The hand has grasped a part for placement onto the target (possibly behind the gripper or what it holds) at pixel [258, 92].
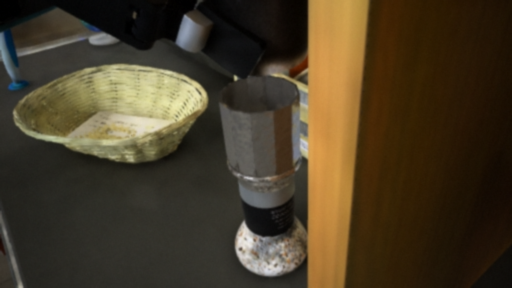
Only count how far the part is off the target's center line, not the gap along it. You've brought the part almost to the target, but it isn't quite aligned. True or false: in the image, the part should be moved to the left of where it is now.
True

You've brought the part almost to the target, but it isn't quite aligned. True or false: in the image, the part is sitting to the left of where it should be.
False
